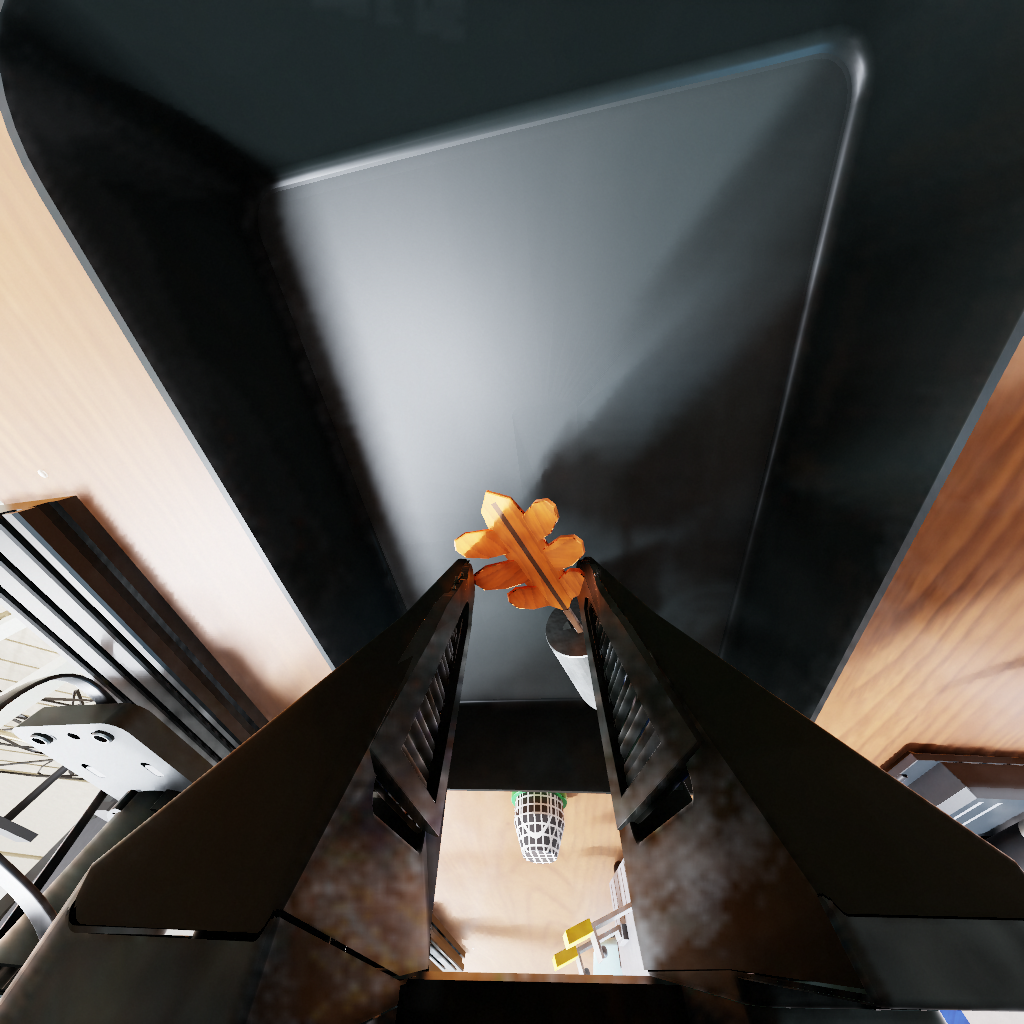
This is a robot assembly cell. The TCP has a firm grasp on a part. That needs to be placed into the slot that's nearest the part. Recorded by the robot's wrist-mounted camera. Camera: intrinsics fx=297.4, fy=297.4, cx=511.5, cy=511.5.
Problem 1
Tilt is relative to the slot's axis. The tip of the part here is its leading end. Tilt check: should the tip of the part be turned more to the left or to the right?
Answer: left

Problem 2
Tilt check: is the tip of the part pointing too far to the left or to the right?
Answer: right

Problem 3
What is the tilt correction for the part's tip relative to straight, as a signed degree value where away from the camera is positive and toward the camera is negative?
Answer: -2°

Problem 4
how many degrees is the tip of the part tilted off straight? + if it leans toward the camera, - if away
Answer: -2°

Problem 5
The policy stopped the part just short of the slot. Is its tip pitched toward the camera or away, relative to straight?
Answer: Its tip is pitched away from the camera.

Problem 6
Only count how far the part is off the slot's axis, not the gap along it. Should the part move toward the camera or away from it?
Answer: away

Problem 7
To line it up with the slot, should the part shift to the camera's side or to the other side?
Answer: the other side

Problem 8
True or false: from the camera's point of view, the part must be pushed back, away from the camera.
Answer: True
